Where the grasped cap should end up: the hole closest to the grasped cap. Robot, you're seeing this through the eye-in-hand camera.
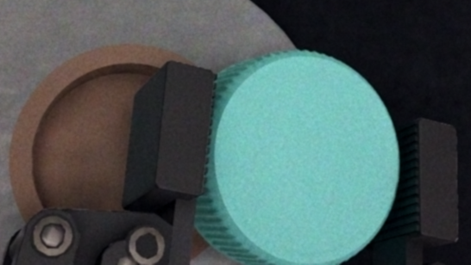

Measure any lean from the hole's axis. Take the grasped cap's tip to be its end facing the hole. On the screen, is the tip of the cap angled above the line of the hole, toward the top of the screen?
Yes

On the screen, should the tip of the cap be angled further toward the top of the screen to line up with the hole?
No

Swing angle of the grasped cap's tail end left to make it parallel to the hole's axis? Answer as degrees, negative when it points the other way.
9
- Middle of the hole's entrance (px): [131, 156]
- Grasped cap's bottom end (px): [272, 160]
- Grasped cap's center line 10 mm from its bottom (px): [299, 158]
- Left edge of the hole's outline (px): [31, 153]
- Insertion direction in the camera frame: [-0.22, 0.30, 0.93]
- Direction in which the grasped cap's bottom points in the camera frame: [-0.38, 0.20, 0.90]
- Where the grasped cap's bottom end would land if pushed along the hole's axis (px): [248, 172]
